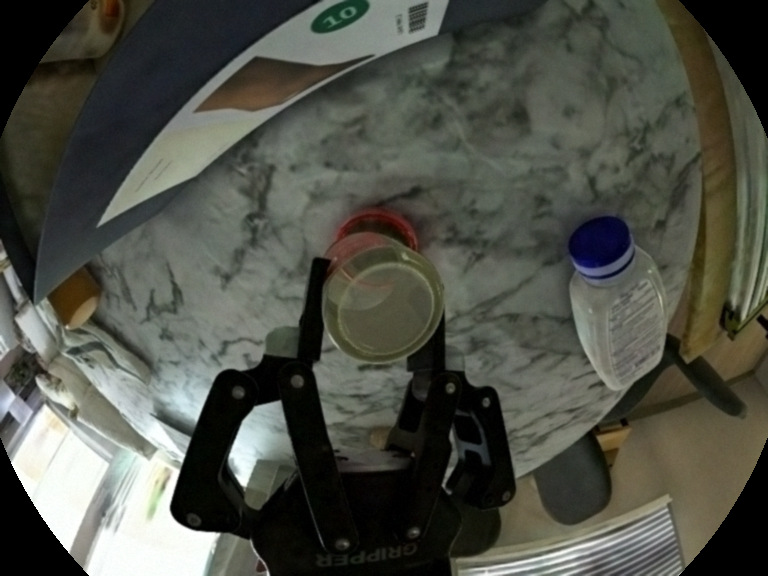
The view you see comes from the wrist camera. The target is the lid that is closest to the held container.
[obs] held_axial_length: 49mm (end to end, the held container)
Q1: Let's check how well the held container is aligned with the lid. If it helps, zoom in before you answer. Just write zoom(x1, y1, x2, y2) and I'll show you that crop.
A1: zoom(300, 200, 490, 390)
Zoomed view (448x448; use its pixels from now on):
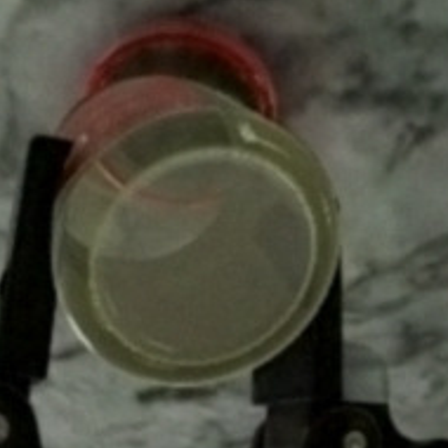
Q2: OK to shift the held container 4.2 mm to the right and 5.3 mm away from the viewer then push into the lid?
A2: No. That move goes the wrong way. Tilt the held container's tail end 16° to the left and 18° away from the viewer, pivoting on its leading end. Shift the held container 4.2 mm to the right and 5.3 mm toward the viewer. Then push it straight in.
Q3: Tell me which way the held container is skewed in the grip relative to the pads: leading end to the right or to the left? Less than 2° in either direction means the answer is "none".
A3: none
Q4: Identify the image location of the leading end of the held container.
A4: (142, 171)
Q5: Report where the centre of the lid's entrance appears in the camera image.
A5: (176, 127)
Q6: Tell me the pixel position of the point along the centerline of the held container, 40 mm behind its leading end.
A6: (192, 244)
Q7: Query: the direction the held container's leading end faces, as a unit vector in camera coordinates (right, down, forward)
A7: [-0.27, -0.33, 0.90]
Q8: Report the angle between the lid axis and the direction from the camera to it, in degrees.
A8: 26°
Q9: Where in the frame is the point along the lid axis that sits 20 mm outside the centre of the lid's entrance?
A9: (164, 170)
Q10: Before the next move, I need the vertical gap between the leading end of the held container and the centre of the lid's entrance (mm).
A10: 14.0 mm
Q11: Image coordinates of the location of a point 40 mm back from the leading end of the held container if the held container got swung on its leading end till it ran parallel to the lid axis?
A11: (101, 293)
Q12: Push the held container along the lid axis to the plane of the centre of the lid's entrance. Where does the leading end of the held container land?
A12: (152, 141)
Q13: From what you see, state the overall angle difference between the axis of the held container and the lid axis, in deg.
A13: 24°
